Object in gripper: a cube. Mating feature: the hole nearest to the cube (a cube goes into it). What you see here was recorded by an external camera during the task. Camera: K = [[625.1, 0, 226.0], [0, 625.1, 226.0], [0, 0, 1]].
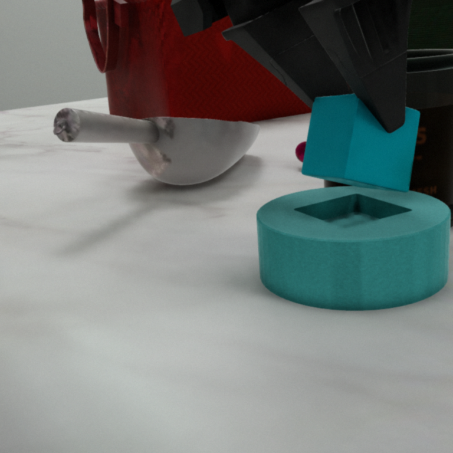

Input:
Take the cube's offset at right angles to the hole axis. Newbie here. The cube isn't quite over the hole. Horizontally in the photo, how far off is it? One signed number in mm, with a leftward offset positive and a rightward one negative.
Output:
-1.0 mm

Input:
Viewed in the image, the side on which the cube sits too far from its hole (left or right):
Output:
Right

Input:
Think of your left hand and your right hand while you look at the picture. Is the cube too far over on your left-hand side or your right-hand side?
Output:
It's too far over on the right-hand side.

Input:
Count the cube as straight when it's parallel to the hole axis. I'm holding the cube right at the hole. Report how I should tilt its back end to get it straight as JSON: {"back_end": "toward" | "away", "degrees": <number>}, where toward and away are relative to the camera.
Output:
{"back_end": "toward", "degrees": 17}

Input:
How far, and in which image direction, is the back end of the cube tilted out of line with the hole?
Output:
12° to the right

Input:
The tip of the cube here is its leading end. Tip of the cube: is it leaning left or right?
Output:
Left.
